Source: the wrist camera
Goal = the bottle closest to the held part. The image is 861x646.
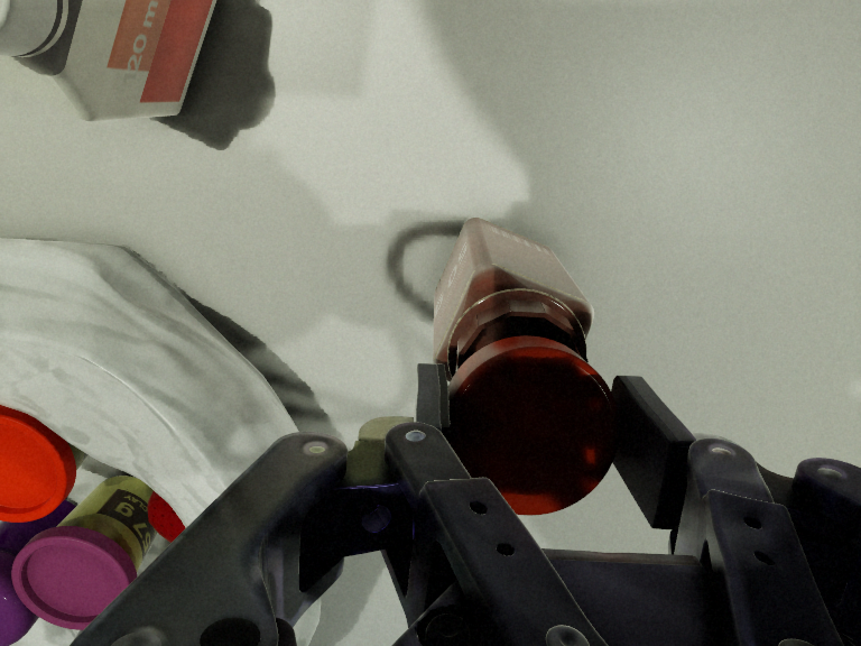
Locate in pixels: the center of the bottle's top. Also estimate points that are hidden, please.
[521, 373]
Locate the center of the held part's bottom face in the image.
[523, 416]
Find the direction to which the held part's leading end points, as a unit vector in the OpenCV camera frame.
[-0.02, -0.14, 0.99]
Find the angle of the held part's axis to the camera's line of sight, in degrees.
19.3
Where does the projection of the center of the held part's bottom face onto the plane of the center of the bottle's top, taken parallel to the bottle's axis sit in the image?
[516, 391]
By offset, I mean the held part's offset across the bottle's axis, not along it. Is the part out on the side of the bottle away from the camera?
Yes
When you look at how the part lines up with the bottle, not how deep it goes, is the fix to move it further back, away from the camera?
No
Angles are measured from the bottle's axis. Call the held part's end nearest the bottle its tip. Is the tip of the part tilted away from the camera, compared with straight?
Yes
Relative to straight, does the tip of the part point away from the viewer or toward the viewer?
away
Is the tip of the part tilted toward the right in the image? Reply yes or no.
no
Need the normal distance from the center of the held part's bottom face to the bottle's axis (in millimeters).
5.8
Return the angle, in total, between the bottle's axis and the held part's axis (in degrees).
12.0
